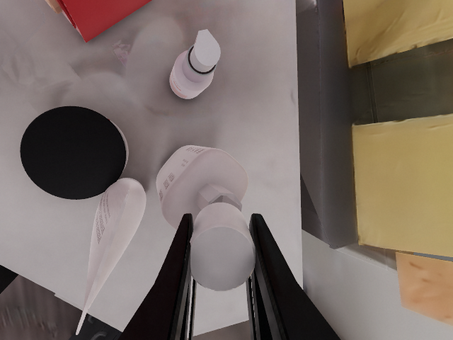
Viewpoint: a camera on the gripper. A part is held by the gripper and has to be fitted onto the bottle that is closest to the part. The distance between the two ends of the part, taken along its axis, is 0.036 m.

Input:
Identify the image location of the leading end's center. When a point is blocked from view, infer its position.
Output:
(220, 228)

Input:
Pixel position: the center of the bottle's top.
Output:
(224, 210)

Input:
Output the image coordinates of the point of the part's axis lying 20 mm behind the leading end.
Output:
(220, 242)

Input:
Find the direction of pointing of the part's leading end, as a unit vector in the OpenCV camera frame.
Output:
[-0.03, -0.07, 1.00]

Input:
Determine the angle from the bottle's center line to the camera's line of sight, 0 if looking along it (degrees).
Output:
23

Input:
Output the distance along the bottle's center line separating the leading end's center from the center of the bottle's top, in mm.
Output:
13

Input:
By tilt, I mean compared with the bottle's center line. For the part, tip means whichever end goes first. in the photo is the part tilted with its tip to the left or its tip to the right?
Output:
right

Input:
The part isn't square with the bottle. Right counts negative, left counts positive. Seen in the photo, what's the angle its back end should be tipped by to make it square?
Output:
-15°

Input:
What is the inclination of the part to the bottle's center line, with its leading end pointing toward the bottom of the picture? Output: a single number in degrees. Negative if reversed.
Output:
3

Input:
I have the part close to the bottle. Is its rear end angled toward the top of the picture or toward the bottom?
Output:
Top

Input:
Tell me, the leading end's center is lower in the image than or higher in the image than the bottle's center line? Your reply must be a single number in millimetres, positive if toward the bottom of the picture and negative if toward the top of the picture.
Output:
5
